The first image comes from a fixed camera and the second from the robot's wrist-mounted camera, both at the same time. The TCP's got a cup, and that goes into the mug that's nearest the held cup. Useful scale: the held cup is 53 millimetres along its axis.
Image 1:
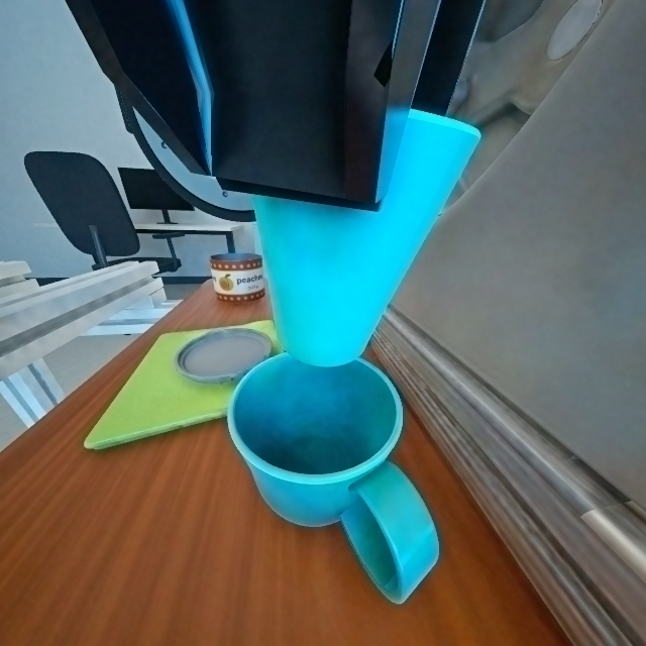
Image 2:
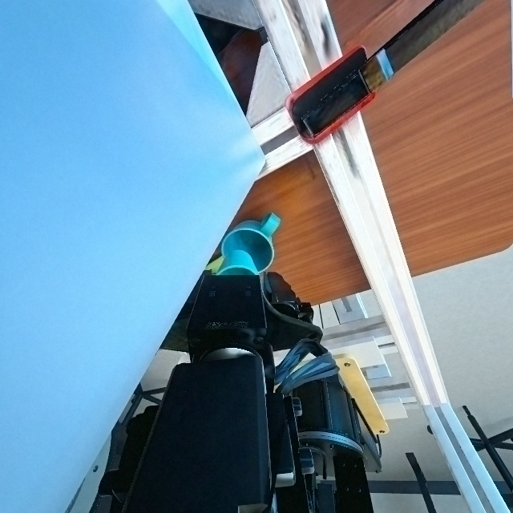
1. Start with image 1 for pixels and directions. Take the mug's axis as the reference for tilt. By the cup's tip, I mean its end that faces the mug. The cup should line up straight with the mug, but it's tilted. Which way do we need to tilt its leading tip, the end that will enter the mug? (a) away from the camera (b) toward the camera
b
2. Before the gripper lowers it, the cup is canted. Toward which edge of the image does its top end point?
Right
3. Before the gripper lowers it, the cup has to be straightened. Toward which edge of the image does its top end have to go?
Left
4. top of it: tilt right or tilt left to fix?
left
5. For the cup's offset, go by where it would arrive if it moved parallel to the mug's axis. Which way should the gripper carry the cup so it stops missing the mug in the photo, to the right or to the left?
It should carry it to the left.
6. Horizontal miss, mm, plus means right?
1.3 mm
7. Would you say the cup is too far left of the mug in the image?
No
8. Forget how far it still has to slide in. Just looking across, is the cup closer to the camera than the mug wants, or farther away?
farther away
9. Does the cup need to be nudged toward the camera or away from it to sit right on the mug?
Toward it
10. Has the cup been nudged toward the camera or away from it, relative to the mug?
Away from it
